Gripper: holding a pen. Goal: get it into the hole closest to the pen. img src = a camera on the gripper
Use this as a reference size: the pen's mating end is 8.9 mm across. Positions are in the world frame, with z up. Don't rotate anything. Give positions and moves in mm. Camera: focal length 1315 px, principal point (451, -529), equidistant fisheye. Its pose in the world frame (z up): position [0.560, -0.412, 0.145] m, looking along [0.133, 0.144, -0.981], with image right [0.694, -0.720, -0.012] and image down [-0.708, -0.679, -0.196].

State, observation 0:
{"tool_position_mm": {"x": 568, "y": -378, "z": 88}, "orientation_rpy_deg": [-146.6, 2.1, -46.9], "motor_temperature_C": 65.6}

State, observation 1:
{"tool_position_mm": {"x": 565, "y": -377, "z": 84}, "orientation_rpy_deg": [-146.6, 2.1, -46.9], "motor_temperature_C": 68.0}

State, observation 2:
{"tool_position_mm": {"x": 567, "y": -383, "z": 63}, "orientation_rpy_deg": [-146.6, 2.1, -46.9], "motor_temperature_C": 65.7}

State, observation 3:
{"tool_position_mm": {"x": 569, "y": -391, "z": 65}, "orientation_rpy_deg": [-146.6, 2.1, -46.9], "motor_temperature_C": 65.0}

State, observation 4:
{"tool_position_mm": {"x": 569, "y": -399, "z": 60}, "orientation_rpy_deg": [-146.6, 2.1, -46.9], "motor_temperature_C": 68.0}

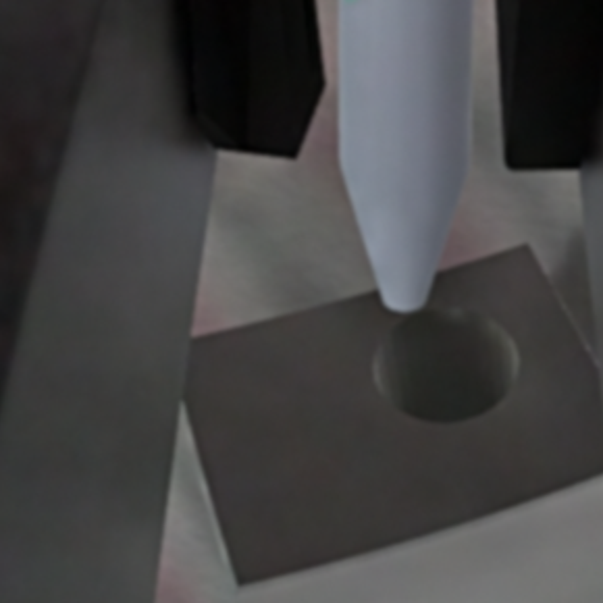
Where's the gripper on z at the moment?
60 mm
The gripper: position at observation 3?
{"x": 569, "y": -391, "z": 65}
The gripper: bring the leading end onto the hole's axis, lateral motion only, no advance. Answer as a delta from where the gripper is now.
{"x": 2, "y": -1, "z": -2}
